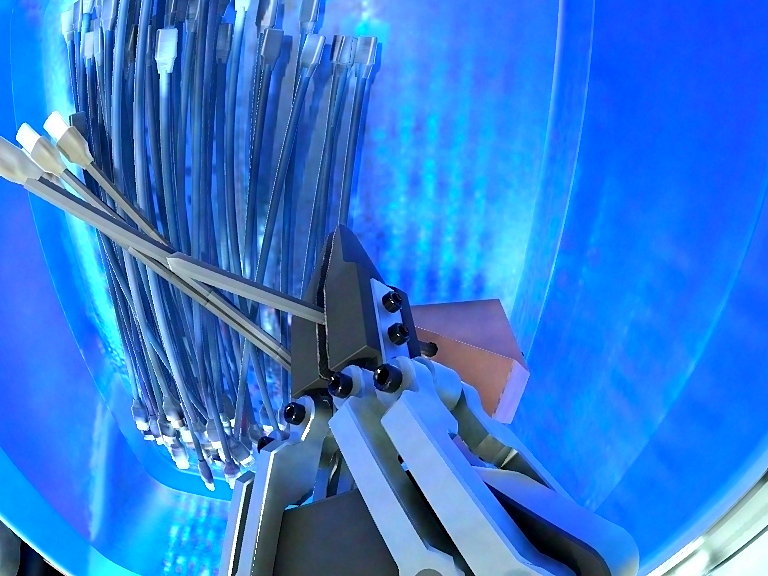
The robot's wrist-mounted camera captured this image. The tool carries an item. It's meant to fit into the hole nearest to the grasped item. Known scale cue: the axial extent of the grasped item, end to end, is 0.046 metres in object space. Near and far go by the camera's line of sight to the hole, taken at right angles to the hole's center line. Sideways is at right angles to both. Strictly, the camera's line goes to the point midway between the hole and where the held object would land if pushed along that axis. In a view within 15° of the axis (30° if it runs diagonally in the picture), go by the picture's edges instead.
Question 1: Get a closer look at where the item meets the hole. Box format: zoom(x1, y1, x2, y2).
zoom(370, 290, 470, 390)
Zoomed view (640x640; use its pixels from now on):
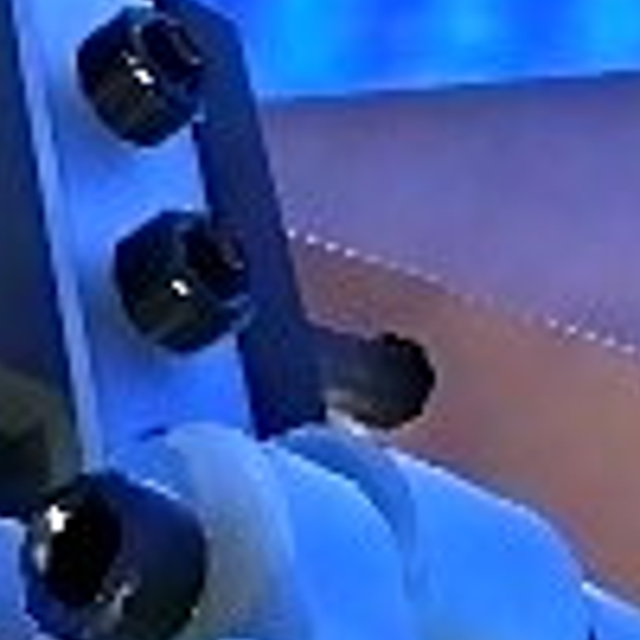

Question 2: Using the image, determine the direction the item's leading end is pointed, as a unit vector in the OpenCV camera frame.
[0.66, 0.30, 0.69]

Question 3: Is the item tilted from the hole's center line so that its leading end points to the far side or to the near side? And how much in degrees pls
Unclear from this view: probably between 35 deg to the near side and 9 deg to the far side. I'd look again from closer, or from another side.

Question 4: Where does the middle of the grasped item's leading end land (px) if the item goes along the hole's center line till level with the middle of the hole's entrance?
(353, 376)

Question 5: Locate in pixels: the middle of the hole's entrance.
(387, 382)

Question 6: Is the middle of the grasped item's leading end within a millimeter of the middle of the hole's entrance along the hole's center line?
Yes

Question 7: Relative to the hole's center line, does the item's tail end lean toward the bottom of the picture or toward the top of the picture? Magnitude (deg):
Can't tell exactly from this view: probably between 25 deg up and 16 deg down. A closer look or another angle would help.

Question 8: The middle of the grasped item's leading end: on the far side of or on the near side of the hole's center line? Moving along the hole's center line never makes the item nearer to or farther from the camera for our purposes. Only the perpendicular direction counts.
Far side

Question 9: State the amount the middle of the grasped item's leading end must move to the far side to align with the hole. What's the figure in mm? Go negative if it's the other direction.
-1.9

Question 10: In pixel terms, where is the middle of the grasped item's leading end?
(351, 375)

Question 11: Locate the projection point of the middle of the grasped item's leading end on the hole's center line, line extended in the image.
(385, 380)
